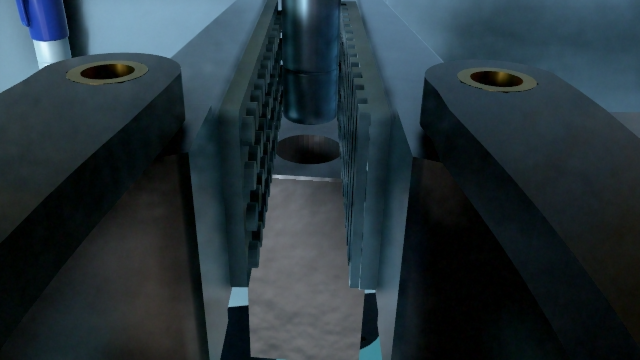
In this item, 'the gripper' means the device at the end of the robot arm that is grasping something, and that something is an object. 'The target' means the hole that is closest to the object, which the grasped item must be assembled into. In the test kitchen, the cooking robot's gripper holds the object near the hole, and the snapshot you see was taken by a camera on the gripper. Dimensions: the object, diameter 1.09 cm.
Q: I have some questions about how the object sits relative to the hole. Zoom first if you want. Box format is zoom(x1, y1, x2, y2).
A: zoom(210, 10, 440, 240)
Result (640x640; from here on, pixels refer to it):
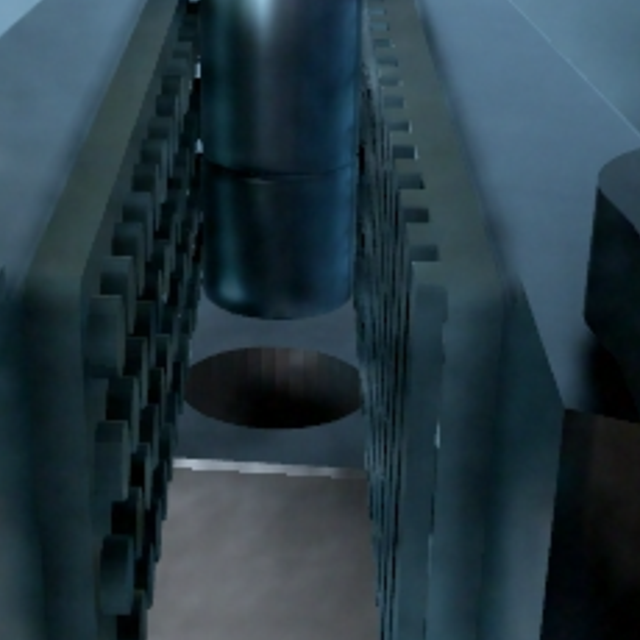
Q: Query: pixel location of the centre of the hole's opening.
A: (274, 385)
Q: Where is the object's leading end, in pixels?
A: (278, 291)
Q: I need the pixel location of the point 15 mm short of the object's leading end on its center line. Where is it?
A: (280, 85)
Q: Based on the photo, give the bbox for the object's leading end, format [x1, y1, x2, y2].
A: [203, 264, 353, 321]
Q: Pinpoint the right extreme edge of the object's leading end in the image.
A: (353, 292)
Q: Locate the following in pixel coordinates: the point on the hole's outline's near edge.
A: (273, 429)
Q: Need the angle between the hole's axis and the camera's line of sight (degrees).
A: 64°
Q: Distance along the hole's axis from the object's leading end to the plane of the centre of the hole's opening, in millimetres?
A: 6.0 mm
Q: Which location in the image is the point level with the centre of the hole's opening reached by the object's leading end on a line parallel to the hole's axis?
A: (276, 367)
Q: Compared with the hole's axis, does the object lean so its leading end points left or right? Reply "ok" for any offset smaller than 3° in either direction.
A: ok
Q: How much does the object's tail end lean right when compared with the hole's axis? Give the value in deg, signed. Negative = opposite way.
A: -1
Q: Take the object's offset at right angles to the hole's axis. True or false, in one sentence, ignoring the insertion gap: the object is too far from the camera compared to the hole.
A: True, it is too far from the camera.
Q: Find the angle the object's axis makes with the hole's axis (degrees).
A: 1°
